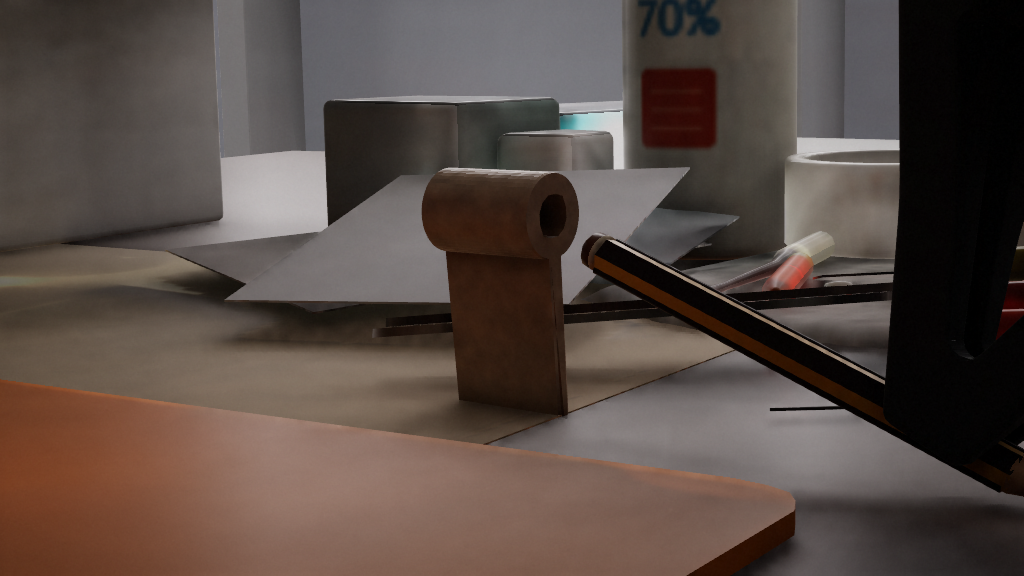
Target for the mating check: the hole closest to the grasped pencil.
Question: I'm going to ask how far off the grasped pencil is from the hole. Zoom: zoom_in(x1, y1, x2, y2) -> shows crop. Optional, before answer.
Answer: zoom_in(470, 150, 740, 420)
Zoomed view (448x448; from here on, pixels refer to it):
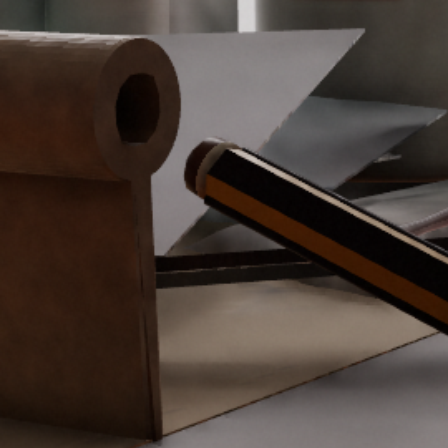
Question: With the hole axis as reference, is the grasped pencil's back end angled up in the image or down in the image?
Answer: Down
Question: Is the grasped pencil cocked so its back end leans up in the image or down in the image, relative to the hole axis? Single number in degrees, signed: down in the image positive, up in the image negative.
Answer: +19.1
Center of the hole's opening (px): (137, 109)
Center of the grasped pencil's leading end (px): (198, 161)
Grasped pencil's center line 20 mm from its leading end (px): (341, 237)
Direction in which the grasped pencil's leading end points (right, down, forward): [-0.70, -0.40, 0.60]
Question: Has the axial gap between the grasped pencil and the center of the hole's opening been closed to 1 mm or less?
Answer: No
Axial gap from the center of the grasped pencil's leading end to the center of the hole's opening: 8 mm
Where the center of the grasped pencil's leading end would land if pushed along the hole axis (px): (134, 156)
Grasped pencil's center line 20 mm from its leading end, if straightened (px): (358, 173)
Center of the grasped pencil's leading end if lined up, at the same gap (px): (201, 113)
